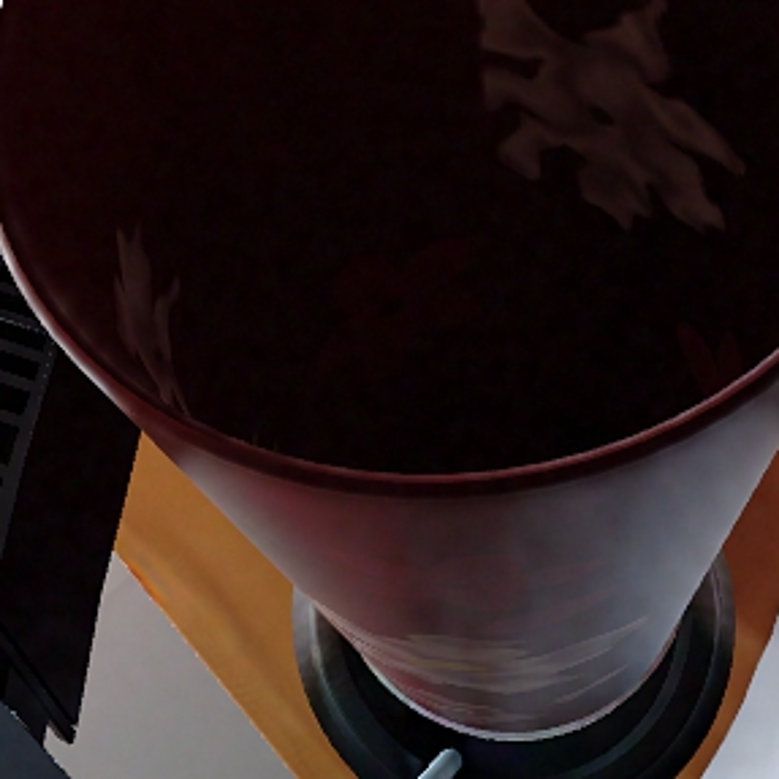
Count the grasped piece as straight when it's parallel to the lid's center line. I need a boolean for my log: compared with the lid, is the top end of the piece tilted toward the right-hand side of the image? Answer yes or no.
no

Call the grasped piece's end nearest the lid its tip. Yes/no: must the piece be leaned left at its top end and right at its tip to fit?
no

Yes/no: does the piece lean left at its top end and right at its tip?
yes

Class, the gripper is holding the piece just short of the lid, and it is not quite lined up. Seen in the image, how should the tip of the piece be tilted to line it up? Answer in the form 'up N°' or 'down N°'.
up 6°

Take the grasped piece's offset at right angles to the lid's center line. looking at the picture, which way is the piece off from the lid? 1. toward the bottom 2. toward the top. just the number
2

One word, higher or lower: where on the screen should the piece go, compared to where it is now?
lower

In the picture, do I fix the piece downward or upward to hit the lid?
Fix it downward in the picture.
